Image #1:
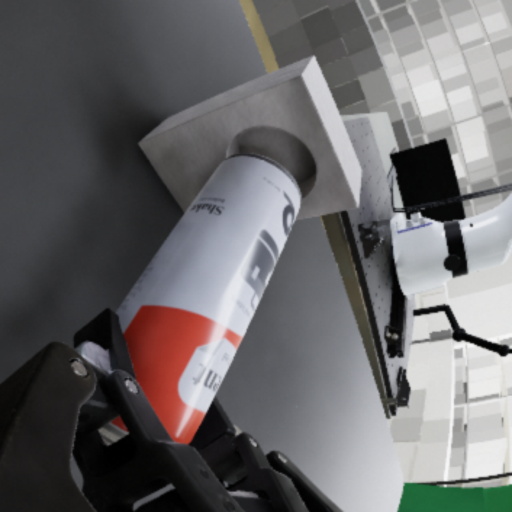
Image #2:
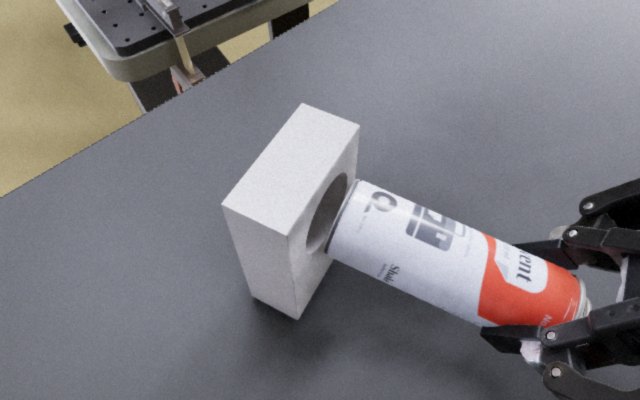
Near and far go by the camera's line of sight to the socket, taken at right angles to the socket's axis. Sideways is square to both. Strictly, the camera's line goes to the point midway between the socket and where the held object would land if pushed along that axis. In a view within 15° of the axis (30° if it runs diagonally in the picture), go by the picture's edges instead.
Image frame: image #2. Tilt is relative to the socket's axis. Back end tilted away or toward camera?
away
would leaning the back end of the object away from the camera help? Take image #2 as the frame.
no
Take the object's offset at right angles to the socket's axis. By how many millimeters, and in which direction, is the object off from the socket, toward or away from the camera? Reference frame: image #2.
12 mm away from the camera
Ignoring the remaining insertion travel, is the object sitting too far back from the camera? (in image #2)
Yes.
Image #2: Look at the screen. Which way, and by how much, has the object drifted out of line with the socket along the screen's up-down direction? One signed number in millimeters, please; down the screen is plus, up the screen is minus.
-2 mm
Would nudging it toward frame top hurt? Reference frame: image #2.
Yes
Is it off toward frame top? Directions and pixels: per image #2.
Yes
